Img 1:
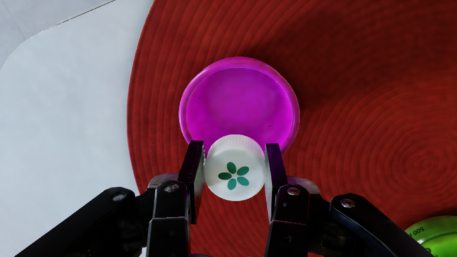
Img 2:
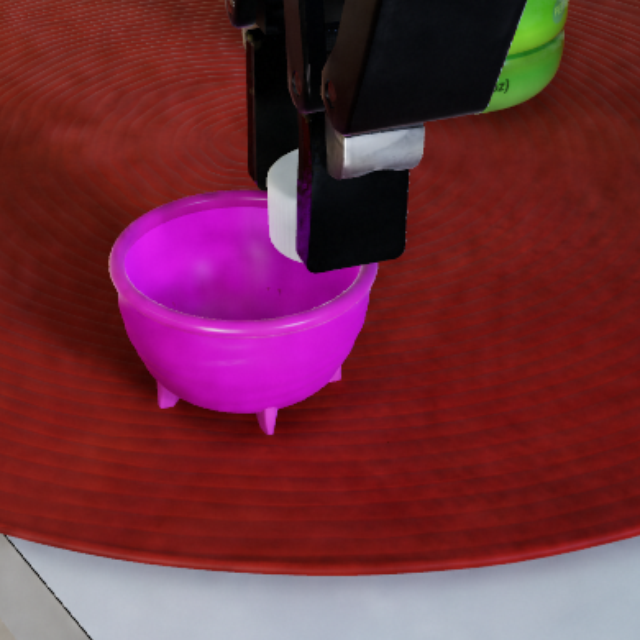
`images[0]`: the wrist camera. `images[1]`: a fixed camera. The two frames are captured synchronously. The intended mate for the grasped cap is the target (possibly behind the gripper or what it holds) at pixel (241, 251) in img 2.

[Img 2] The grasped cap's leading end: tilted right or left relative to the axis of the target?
Right
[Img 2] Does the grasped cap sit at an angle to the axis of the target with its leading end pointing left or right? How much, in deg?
Right, 3 degrees
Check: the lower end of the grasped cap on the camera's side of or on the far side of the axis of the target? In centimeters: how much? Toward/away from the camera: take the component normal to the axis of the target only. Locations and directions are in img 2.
Far side, 0.57 cm
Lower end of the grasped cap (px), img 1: [235, 159]
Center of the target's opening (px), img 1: [238, 120]
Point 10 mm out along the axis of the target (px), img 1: [238, 129]
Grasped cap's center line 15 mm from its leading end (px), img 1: [234, 175]
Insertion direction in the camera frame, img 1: [0.05, -0.45, 0.89]
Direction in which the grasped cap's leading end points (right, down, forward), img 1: [0.04, -0.40, 0.92]
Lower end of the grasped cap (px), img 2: [336, 233]
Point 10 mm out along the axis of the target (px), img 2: [241, 212]
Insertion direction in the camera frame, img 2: [0.09, 0.85, 0.52]
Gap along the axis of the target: 0.16 cm
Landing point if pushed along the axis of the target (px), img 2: [336, 239]
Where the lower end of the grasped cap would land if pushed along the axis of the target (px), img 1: [235, 158]
